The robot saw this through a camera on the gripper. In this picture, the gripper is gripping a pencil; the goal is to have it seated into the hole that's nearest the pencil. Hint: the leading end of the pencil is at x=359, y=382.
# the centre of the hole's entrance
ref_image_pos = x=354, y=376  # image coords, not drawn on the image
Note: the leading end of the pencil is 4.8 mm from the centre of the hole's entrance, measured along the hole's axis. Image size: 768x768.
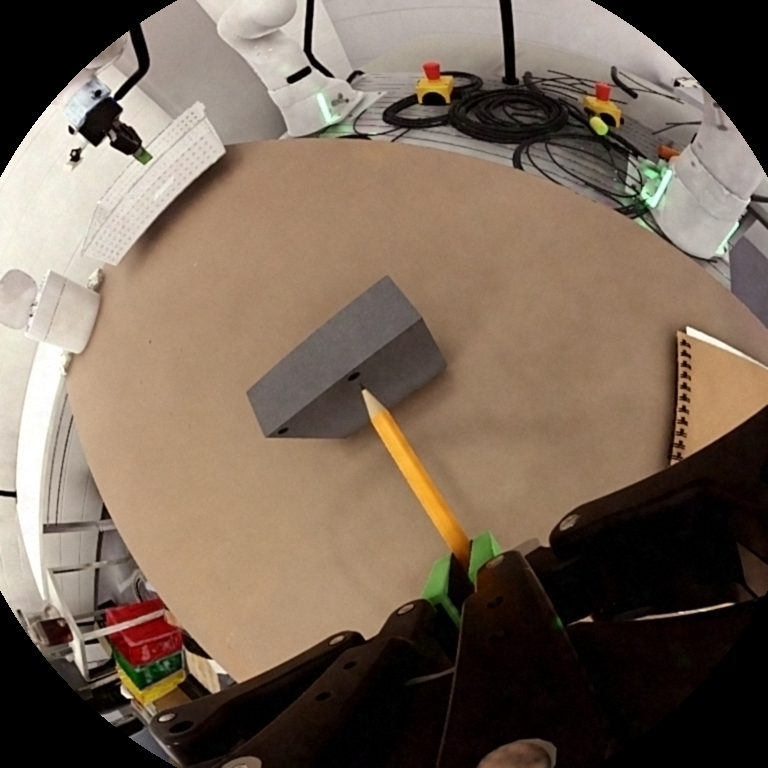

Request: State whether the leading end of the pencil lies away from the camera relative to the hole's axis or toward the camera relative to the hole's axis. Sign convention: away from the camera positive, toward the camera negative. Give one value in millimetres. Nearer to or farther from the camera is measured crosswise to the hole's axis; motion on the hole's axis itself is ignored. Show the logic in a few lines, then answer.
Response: Leading end at x=359, y=382, hole at x=354, y=376
Gap along the axis ≈ 4.8 mm
Pushed straight in, it lands at x=353, y=373
Its miss has a component of 3.3 px toward the camera
Scale that way ≈ 0.95 px/mm
Offset = 3.3 / 0.95 = 3.5 mm
Answer: -3.5

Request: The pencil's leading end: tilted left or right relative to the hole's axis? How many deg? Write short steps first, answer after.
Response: Leading end at x=359, y=382
50 mm back along its center line: x=427, y=492
If it were straight, that would be at x=427, y=492
The difference has a component of 1.1 px left
At about 2.76 px/mm, that's 1.1 / 2.76 = 0.4 mm
Its rear end leans asin(0.4 / 50) = 0° that way
Answer: 0 degrees
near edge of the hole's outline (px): x=352, y=374
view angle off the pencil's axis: 69 degrees
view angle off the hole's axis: 67 degrees
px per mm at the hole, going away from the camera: 0.9
